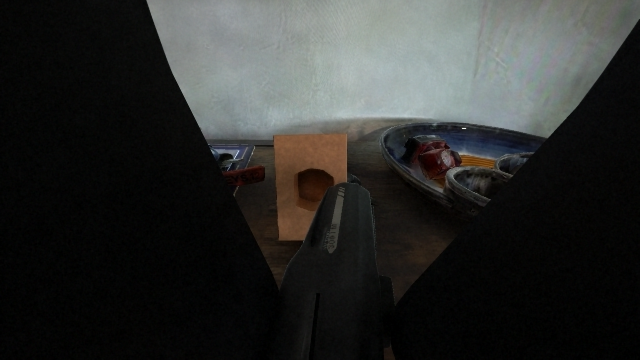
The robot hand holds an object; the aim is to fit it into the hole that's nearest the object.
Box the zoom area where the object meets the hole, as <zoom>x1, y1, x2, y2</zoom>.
<zoom>200, 50, 510, 360</zoom>
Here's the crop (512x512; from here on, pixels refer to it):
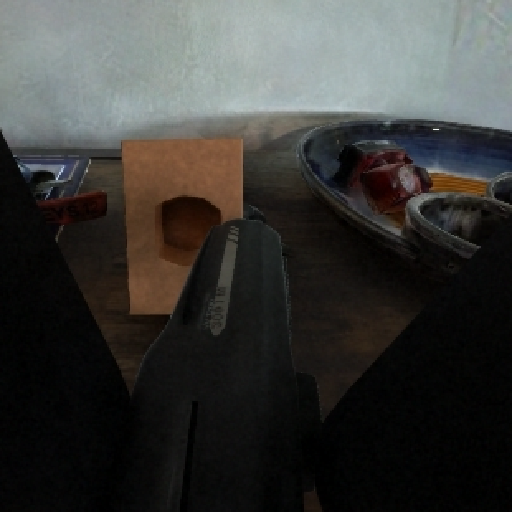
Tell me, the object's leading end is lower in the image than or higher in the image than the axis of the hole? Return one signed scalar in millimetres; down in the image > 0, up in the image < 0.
1.4
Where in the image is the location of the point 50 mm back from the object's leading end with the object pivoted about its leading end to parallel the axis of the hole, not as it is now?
(263, 303)
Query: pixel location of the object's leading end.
(242, 249)
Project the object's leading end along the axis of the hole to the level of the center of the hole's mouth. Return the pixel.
(236, 234)
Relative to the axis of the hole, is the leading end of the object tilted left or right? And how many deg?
right, 9°
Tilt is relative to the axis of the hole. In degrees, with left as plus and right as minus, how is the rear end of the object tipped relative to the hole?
+9°
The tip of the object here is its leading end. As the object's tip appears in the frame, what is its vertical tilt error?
Tip tilted up
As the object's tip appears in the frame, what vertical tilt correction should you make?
Tip tilted down
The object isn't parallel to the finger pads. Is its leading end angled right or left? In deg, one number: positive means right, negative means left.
4
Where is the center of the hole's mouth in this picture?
(186, 231)
